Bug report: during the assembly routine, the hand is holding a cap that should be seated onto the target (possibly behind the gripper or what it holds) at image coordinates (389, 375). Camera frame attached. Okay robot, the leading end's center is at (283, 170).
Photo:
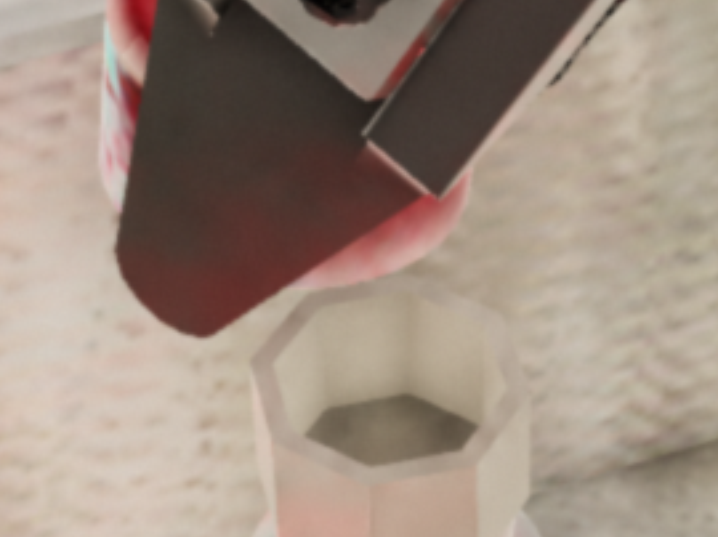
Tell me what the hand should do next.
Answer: Tilt the cap's back end 6.9° to the left and 4.5° toward the viewer, pivoting on its leading end. Shift the cap 6 mm to the right and 4 mm toward the viewer. Then guide it straight on.
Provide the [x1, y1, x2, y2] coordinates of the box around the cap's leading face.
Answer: [99, 58, 468, 294]
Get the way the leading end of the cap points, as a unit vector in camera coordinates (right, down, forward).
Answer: [-0.06, 0.83, 0.55]
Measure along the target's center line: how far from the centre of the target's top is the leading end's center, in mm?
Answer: 14 mm
